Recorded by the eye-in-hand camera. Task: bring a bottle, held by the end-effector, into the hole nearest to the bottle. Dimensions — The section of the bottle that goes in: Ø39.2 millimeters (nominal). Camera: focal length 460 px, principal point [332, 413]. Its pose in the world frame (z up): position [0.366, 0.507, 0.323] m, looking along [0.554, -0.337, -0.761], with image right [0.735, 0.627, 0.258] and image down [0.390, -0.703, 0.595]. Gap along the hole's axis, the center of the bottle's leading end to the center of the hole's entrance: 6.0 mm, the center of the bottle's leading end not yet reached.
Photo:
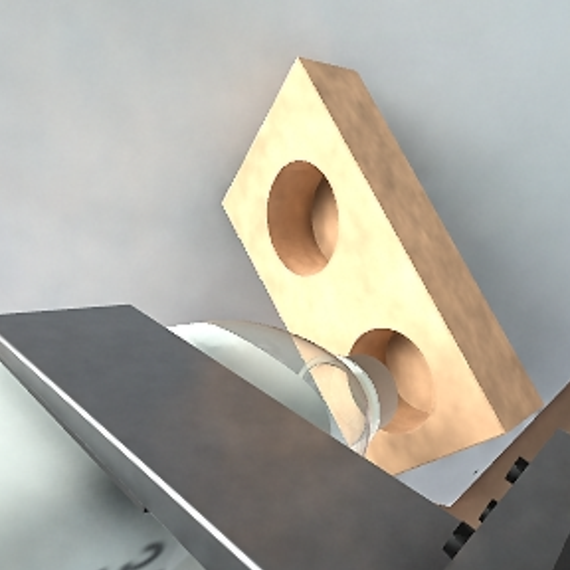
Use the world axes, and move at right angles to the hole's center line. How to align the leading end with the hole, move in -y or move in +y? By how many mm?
7 mm +y

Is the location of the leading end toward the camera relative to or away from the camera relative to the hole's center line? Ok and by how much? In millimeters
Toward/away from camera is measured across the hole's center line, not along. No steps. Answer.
9 mm away

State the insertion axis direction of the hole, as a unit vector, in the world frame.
[0.75, 0.45, -0.49]

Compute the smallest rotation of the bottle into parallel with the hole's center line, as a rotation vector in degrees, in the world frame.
[7, -4, 7]

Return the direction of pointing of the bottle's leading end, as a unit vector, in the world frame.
[0.75, 0.29, -0.59]

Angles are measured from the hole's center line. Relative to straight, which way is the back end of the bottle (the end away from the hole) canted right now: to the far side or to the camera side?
Camera side

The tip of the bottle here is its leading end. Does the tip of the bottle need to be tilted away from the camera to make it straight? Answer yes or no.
no
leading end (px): [362, 393]
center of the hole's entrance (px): [387, 382]
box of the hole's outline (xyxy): [347, 327, 434, 434]
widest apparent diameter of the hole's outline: 110 px
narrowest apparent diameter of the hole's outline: 82 px
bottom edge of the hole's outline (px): [409, 433]
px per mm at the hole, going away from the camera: 1.8
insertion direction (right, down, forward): [0.70, -0.32, 0.64]
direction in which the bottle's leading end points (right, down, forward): [0.59, -0.26, 0.77]
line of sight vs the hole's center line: 42 degrees
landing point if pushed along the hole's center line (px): [372, 389]
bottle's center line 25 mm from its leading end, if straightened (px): [319, 412]
